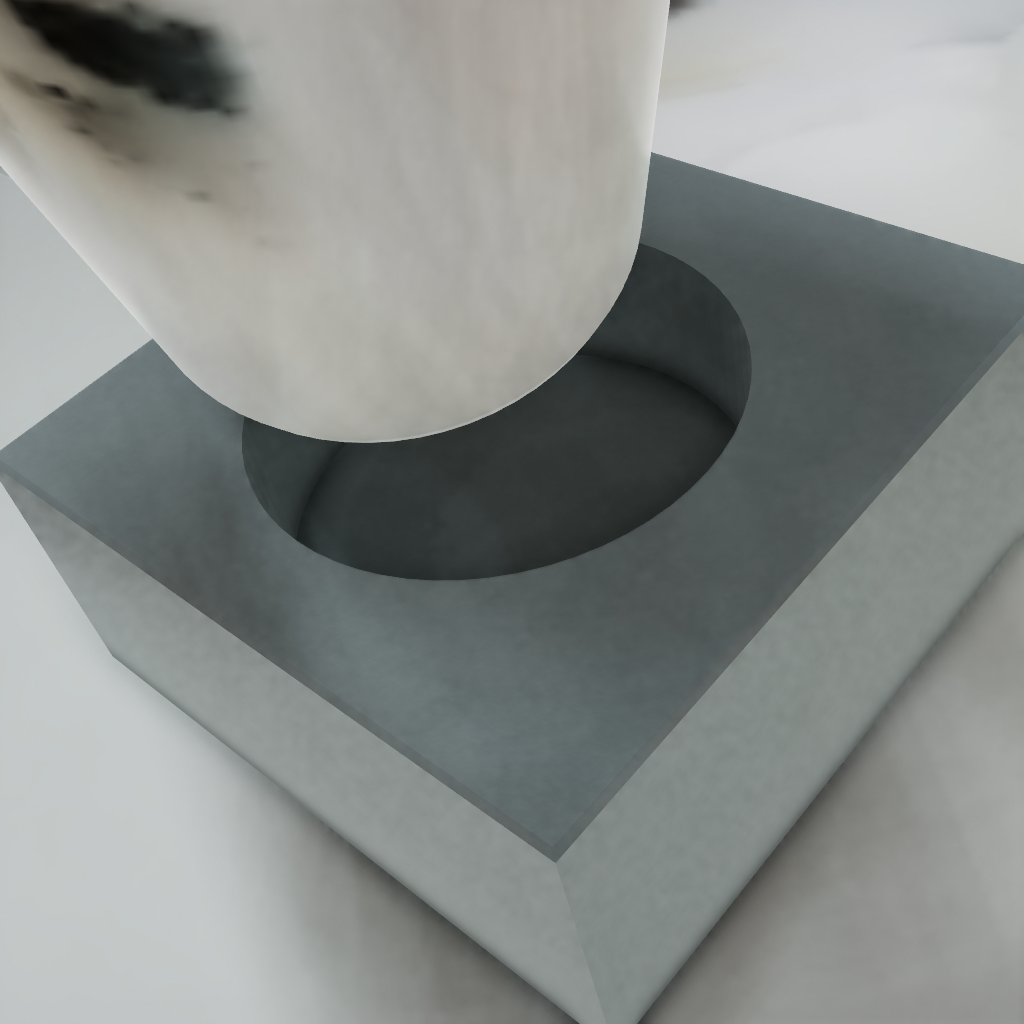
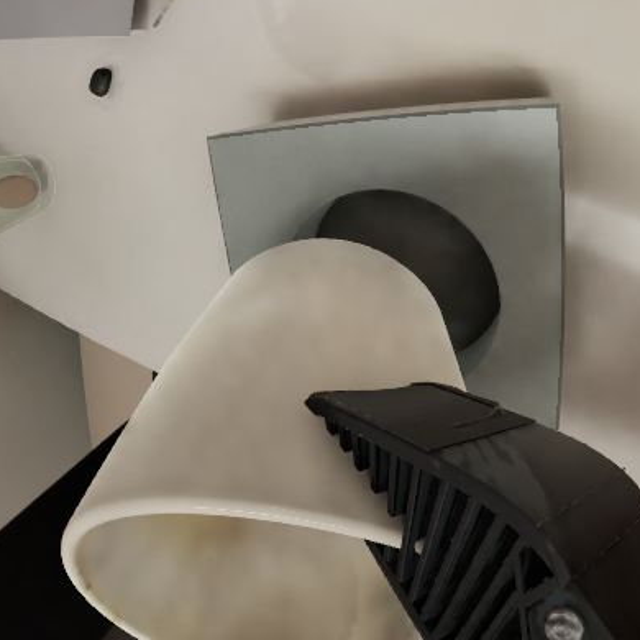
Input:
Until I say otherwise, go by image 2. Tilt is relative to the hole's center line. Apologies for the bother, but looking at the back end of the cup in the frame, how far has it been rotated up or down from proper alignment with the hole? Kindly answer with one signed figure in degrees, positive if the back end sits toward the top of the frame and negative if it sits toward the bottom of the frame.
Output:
-9°
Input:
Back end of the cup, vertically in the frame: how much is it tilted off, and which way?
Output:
9°, down
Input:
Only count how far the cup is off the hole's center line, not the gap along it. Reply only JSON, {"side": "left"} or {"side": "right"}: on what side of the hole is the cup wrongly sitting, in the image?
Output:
{"side": "left"}
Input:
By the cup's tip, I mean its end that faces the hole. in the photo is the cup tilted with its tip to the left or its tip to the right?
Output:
left
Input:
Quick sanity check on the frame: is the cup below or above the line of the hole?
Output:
Below
